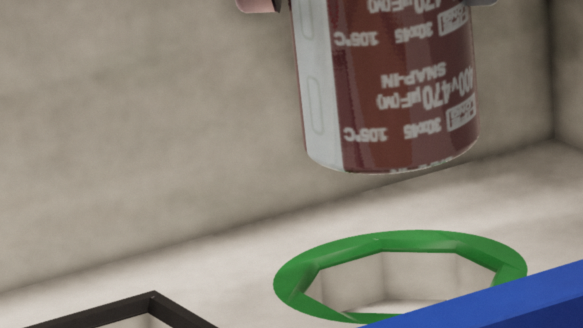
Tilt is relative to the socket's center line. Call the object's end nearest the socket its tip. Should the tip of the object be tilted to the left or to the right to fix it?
The tip should be tilted to the left.

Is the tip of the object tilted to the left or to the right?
The tip is tilted to the right.

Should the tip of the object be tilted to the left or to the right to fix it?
The tip should be tilted to the left.

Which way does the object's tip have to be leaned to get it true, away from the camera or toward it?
Toward

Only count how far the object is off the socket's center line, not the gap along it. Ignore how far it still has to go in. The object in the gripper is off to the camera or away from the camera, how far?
Away from the camera, 4.0 mm.

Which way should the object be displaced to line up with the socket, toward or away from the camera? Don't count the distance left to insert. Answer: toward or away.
toward
